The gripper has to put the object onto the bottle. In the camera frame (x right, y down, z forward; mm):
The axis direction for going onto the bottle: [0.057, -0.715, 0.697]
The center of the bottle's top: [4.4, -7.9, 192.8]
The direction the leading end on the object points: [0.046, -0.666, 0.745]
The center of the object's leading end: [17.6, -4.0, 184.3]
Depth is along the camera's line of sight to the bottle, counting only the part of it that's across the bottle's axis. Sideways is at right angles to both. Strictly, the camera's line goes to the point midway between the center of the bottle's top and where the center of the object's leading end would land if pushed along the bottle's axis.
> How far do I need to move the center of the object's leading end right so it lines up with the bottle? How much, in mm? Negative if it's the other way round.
-13.8
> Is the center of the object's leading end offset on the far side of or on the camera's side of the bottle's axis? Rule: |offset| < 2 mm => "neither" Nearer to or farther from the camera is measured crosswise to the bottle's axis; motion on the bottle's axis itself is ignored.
Camera's side
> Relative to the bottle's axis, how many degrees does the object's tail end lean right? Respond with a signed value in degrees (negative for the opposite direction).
1
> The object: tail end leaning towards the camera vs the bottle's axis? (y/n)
Yes
